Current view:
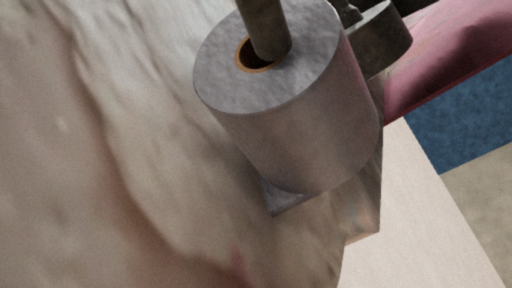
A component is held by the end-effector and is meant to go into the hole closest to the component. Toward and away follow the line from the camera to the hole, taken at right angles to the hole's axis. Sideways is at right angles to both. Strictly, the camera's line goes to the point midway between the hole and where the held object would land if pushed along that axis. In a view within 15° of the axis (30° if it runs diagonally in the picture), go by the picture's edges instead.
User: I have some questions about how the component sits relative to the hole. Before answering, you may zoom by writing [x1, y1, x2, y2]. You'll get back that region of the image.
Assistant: [210, 0, 350, 140]
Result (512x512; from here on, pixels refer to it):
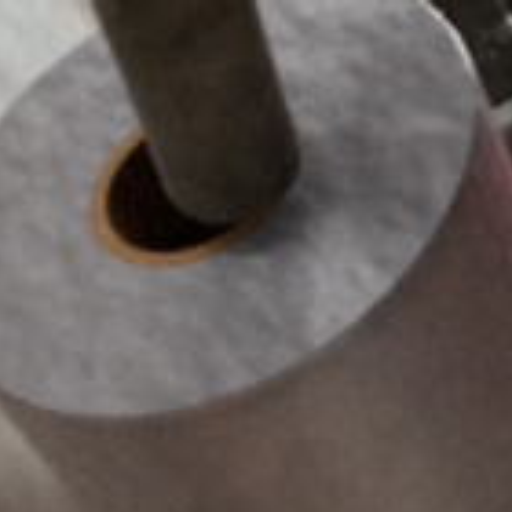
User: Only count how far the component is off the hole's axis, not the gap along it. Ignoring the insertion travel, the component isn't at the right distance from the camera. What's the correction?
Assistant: Move it farther from the camera.
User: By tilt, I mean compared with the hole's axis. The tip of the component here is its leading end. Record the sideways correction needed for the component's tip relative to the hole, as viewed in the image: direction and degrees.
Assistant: Right, 6.8°
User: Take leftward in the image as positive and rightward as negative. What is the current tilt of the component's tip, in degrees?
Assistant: 6.8°
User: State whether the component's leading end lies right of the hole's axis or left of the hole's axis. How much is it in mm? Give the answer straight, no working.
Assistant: 3.1 mm right
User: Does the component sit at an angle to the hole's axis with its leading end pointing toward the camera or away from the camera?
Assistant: Away
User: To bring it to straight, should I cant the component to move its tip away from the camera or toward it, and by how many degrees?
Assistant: Tip toward the camera, 5.4°
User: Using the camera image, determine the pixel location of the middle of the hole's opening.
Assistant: (192, 177)
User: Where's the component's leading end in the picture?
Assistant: (234, 172)
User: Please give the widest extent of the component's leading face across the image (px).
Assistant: 142
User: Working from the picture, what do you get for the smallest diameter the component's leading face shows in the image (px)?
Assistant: 103
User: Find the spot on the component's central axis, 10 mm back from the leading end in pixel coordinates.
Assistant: (202, 81)
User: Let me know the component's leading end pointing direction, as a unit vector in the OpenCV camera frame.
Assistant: [0.26, 0.51, 0.82]
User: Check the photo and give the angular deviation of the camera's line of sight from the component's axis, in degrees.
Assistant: 43.7
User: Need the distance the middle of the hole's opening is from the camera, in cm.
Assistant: 16.1 cm
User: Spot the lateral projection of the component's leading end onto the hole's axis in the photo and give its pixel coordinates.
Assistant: (174, 147)
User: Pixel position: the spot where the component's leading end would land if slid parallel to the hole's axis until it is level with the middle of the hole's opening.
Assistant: (251, 202)
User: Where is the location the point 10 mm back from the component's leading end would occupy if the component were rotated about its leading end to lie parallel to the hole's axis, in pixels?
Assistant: (183, 81)
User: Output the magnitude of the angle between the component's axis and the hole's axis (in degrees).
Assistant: 8.7
